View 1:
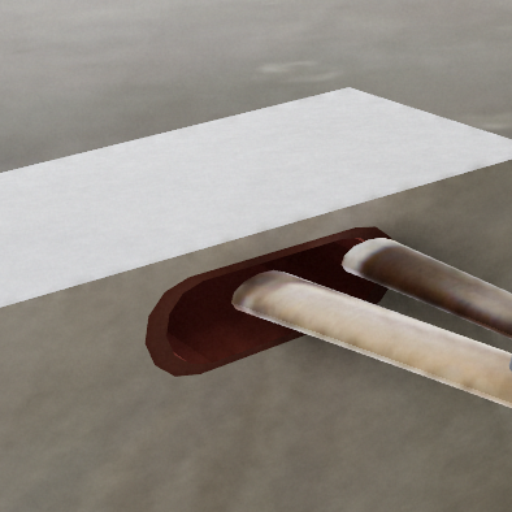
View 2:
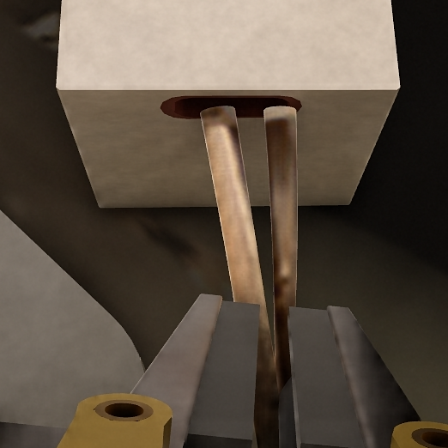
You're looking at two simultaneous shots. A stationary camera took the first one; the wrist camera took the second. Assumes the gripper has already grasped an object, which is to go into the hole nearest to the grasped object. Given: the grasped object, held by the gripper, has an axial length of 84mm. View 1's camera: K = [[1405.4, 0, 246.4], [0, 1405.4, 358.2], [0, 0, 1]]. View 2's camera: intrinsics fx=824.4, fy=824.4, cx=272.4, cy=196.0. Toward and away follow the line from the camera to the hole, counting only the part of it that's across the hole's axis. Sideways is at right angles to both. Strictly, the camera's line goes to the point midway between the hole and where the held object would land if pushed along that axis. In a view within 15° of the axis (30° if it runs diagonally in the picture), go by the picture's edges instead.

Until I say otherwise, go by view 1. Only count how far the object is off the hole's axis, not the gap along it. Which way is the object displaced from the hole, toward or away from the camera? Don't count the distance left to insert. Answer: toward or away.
away

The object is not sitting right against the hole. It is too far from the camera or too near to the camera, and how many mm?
Too far from the camera, by 1.0 mm.

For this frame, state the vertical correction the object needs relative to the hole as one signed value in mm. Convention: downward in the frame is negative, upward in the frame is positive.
-4.6 mm

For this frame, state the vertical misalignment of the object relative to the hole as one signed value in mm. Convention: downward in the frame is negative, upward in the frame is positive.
+4.6 mm

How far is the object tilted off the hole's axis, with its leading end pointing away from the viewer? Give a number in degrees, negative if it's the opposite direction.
-1

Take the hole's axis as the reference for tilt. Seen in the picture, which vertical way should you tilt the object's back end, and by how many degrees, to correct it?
Down, 4°

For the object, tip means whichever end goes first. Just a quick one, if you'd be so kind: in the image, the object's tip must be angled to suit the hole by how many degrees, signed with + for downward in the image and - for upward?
-4°
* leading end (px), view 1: (311, 272)
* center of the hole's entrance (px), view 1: (277, 300)
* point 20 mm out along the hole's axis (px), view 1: (382, 361)
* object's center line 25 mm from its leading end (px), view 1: (465, 332)
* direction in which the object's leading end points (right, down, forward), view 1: [-0.56, -0.28, 0.78]
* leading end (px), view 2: (247, 107)
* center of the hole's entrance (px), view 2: (231, 107)
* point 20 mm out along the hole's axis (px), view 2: (233, 187)
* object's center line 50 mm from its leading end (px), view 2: (270, 319)
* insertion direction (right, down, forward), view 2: [-0.04, -0.93, 0.37]
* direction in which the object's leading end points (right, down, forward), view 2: [-0.10, -0.91, 0.40]
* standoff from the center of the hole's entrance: 1.6 mm
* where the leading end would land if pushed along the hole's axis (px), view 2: (247, 101)
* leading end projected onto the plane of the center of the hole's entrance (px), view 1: (303, 268)

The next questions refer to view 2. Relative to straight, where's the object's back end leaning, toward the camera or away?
It's leaning toward the camera.

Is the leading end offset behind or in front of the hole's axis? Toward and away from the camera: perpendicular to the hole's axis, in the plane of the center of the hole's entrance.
in front
